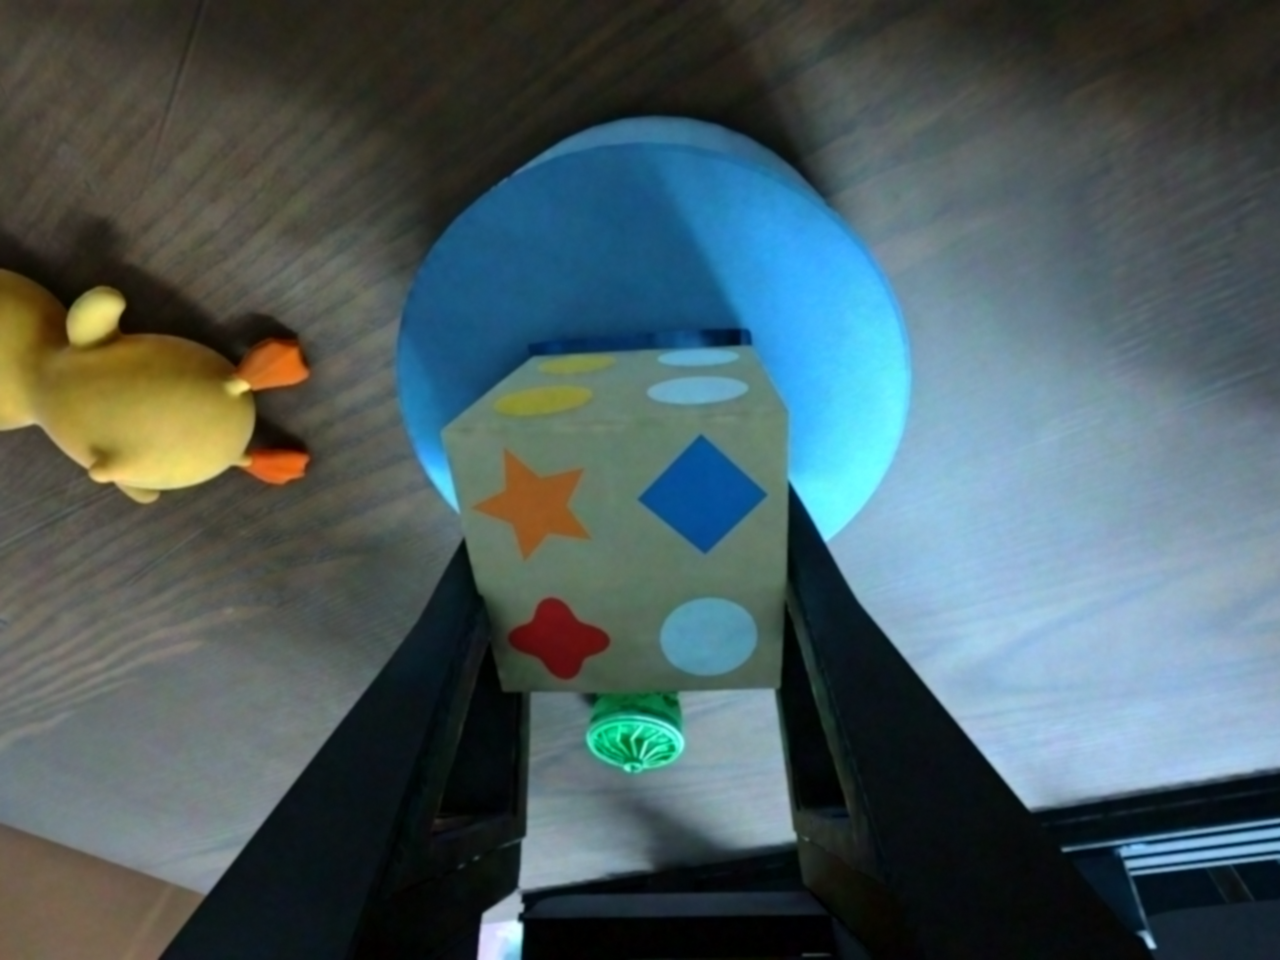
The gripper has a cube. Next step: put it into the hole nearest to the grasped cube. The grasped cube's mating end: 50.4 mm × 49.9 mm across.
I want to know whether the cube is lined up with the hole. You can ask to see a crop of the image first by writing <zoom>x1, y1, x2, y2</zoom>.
<zoom>350, 80, 970, 700</zoom>
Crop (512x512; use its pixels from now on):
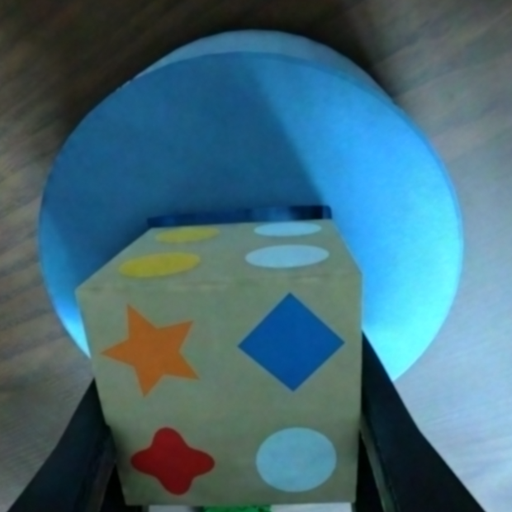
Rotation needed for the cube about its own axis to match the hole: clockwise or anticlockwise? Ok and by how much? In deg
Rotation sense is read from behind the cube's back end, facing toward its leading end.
0.8° anticlockwise
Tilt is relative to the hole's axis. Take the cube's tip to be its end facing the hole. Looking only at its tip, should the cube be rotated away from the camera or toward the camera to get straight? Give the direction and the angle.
Toward the camera, 12.9°
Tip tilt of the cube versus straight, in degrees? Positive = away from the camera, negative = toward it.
+12.9°
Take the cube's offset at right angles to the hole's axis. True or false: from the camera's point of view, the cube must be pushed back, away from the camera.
False
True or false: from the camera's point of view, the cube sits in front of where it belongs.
False
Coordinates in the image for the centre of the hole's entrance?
(244, 290)
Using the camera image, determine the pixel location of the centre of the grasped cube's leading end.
(244, 308)
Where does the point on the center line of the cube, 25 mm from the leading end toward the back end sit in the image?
(238, 347)
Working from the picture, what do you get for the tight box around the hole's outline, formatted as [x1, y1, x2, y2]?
[144, 203, 333, 357]
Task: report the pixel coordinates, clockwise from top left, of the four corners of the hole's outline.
(144, 214), (333, 203), (328, 353), (176, 357)
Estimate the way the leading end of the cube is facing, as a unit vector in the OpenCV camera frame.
[0.07, -0.42, 0.91]
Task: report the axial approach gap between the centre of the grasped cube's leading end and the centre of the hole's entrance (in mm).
7.7
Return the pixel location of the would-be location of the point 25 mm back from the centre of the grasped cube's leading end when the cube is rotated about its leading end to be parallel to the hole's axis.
(238, 366)
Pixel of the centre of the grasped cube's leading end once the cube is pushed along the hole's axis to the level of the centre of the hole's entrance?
(245, 293)
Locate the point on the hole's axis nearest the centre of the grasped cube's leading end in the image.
(243, 305)
